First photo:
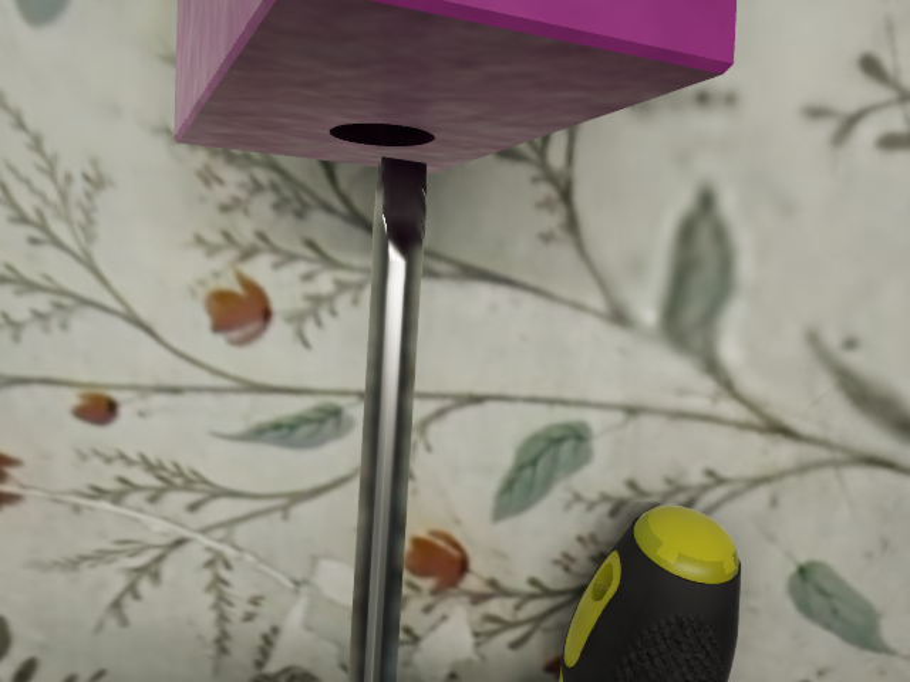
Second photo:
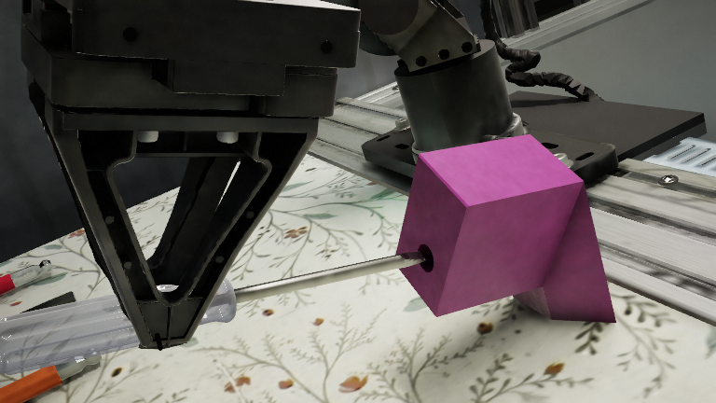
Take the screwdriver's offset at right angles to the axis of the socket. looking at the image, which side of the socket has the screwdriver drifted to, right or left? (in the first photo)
right

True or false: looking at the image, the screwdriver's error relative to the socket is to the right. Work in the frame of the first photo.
True

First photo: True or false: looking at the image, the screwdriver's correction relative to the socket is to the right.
False

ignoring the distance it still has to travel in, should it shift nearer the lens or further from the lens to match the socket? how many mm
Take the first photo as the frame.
further from the lens, 2 mm
